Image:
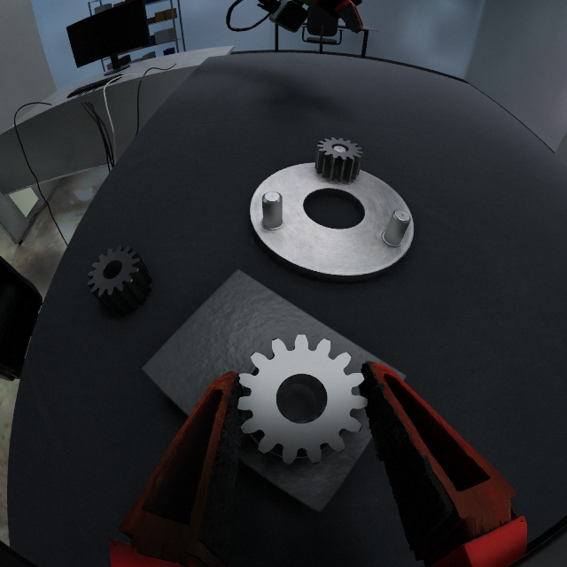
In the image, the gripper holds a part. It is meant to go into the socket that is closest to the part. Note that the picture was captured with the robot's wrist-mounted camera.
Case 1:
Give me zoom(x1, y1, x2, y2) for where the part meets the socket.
zoom(210, 300, 430, 520)
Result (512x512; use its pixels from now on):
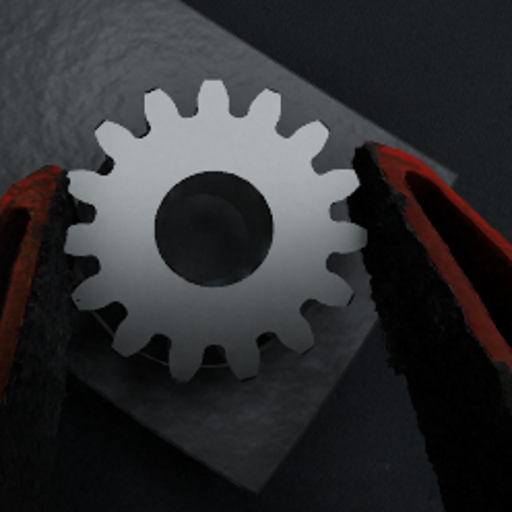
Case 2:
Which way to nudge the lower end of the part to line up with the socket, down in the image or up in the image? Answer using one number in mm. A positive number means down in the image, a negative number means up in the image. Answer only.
0
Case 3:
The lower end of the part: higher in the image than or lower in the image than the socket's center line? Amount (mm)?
0 mm
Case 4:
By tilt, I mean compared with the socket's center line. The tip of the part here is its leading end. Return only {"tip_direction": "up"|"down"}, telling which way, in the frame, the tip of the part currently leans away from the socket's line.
{"tip_direction": "up"}
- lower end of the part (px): (202, 238)
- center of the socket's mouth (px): (200, 242)
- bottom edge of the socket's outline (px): (201, 369)
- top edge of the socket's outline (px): (198, 121)
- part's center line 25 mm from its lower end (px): (214, 228)
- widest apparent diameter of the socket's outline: 256 px
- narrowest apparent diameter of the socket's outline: 245 px
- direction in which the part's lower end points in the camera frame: [-0.01, 0.46, 0.89]
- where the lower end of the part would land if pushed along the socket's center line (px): (200, 243)
